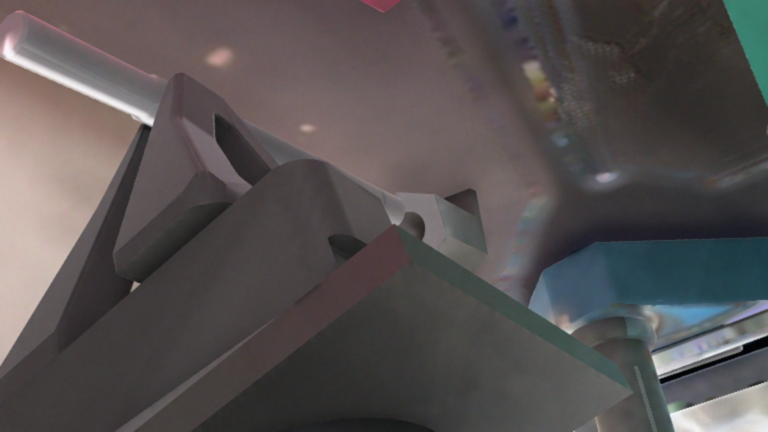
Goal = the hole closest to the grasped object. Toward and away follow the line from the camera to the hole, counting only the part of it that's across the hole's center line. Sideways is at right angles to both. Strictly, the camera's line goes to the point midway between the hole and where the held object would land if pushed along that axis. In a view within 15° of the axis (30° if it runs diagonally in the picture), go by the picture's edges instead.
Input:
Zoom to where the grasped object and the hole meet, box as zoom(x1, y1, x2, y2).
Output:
zoom(350, 130, 510, 290)
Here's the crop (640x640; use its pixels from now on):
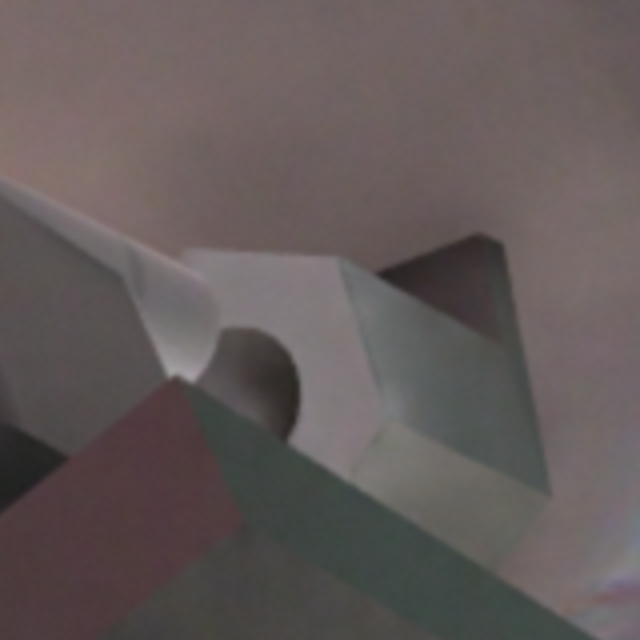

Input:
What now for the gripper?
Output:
Shift the grasped object 3.2 mm toward the bottom of the picture and 7.6 mm further from the camera. Then guide it straight in.

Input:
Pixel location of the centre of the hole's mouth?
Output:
(230, 405)

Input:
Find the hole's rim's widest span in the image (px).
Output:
162 px

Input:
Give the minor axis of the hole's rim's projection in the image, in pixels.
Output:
134 px

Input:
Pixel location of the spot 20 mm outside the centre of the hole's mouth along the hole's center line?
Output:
(105, 348)

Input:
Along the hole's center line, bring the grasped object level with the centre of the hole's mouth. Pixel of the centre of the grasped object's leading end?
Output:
(311, 402)
